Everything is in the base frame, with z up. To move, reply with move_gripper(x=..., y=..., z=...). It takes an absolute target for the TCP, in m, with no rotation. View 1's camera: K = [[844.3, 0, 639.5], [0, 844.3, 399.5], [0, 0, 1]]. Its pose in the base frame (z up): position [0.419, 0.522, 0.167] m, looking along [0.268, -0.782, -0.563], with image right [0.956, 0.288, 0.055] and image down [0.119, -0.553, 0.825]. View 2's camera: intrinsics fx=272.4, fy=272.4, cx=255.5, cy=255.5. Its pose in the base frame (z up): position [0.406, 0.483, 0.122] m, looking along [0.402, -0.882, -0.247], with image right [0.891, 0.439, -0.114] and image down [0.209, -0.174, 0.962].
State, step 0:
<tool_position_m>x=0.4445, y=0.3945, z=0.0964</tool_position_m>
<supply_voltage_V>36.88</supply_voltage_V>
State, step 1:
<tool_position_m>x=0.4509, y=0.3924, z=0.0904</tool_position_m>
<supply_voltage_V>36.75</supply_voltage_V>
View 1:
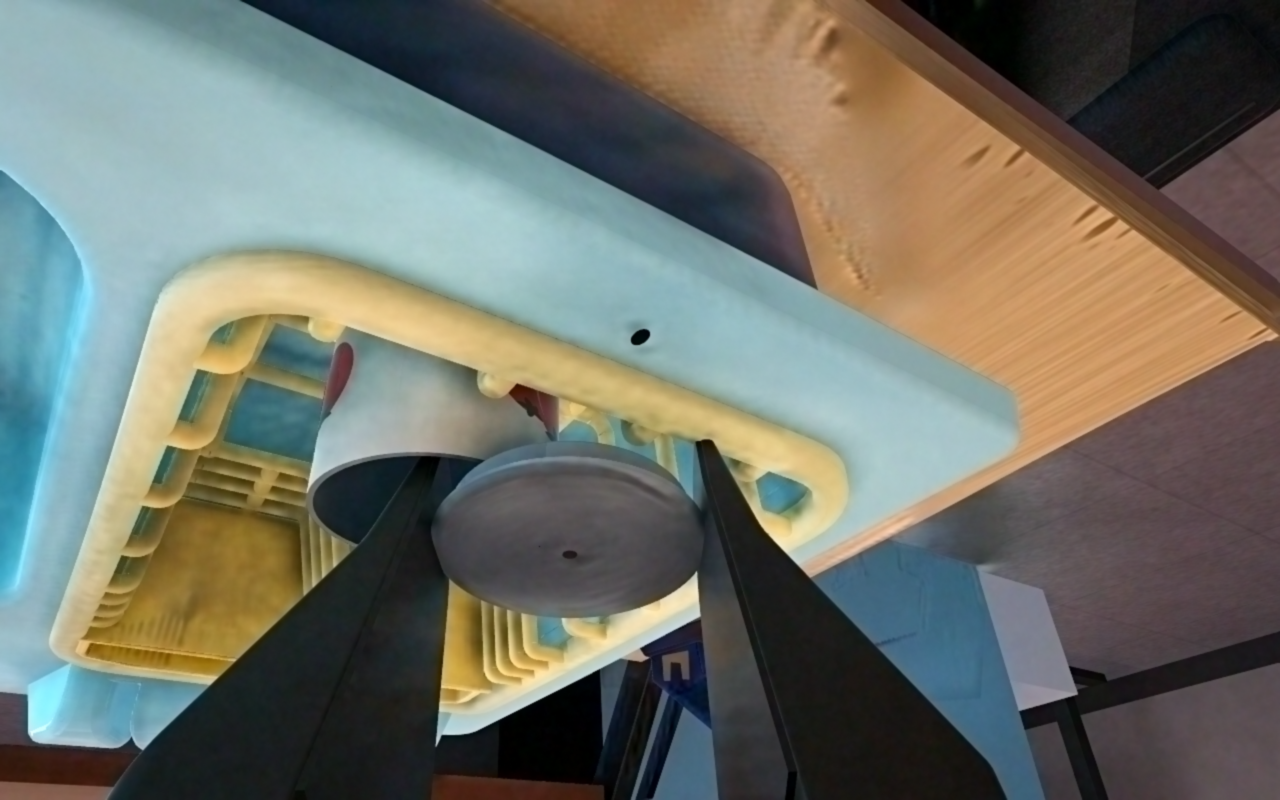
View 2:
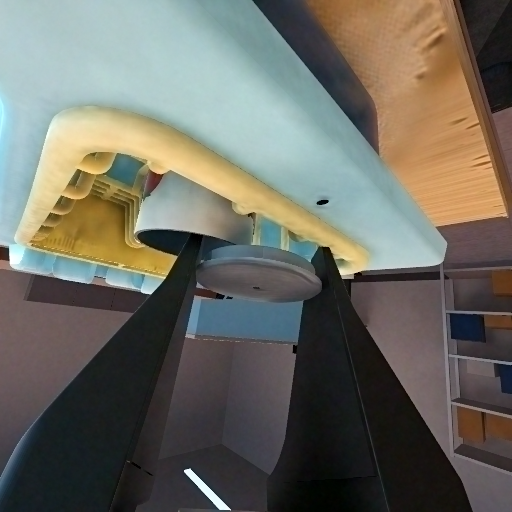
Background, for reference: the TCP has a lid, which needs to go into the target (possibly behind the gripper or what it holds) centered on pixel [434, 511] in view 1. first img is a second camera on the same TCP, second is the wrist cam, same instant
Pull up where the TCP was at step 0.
x=0.4445, y=0.3945, z=0.0964
